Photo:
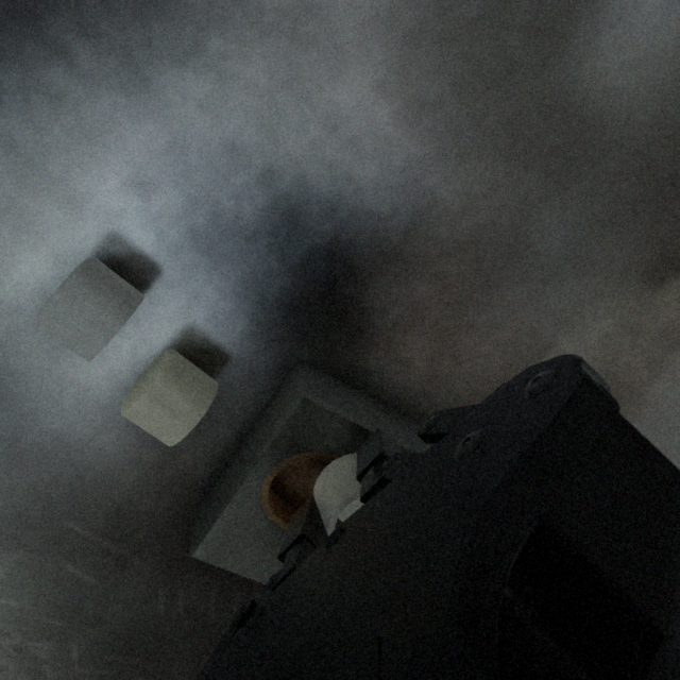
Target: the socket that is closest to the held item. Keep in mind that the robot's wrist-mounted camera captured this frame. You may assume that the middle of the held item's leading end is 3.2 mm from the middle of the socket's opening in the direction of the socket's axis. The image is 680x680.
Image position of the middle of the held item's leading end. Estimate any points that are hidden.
(350, 484)
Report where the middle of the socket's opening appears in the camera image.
(312, 493)
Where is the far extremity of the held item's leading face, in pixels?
(356, 514)
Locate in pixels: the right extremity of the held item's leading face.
(387, 472)
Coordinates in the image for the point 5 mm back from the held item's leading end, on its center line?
(357, 497)
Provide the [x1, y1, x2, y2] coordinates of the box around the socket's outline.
[268, 457, 355, 528]
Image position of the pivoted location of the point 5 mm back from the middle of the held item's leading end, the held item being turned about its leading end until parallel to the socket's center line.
(354, 498)
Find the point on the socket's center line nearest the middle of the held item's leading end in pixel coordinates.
(313, 502)
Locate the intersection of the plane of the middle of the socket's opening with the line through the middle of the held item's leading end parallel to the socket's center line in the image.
(348, 475)
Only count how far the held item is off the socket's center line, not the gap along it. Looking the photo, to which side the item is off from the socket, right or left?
Right
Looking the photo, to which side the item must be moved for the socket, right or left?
Left
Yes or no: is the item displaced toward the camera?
Yes
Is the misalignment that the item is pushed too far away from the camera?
No
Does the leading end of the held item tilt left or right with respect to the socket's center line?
left
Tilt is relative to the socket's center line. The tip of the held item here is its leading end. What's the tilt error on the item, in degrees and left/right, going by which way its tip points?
8° left
